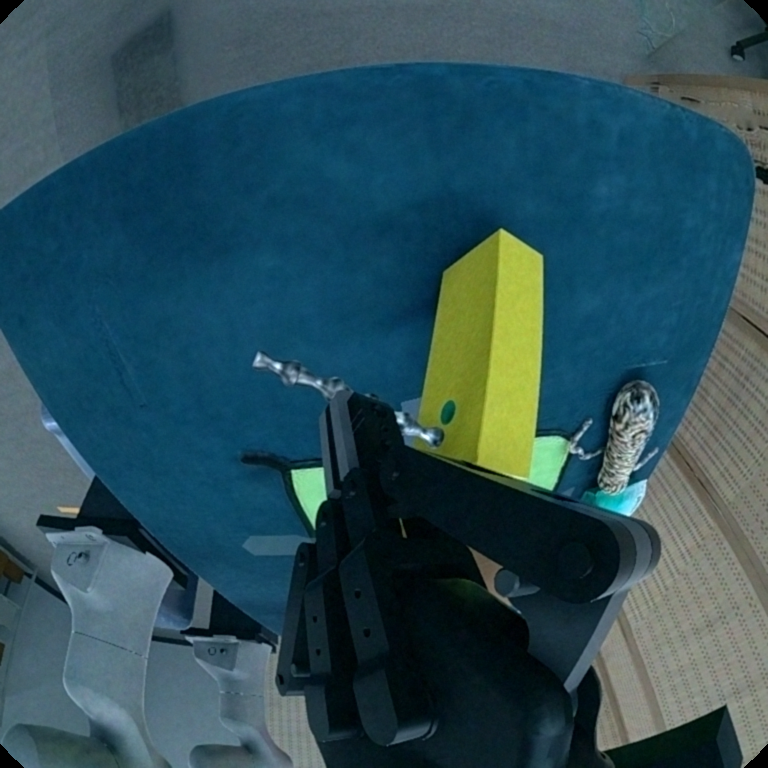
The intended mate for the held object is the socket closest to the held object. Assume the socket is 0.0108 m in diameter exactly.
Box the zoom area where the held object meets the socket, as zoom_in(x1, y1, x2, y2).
zoom_in(370, 360, 520, 510)
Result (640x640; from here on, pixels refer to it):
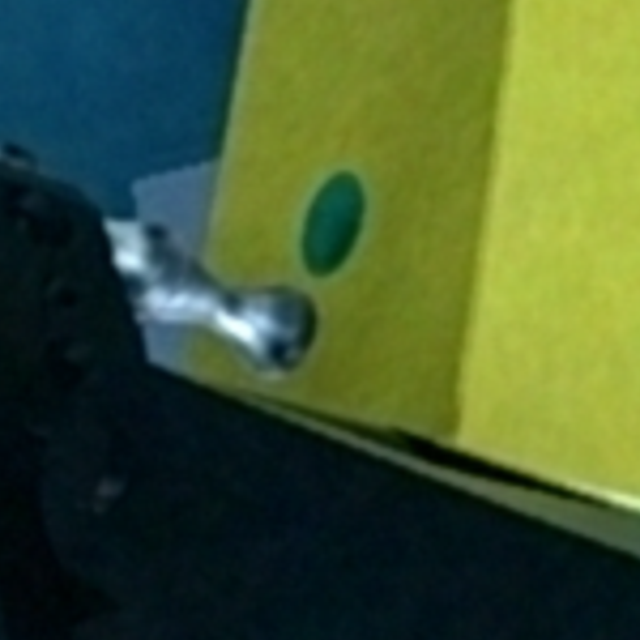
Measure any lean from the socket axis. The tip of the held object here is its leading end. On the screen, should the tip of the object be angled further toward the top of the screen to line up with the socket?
Yes
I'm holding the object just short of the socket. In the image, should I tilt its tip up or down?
Up
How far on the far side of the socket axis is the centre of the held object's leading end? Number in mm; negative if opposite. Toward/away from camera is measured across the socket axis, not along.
-10.0
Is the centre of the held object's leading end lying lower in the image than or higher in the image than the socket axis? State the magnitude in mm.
12.6 mm lower
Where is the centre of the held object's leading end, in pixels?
(288, 335)
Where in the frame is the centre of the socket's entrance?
(332, 224)
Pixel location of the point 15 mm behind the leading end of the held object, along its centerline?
(172, 286)
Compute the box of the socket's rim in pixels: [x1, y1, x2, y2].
[304, 177, 361, 272]
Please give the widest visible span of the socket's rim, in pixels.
98
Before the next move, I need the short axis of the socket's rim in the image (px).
51
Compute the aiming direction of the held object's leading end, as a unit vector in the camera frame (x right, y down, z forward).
[0.83, 0.39, 0.40]
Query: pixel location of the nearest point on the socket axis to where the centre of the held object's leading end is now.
(278, 207)
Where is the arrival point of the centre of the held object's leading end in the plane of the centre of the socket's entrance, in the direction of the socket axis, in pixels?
(345, 351)
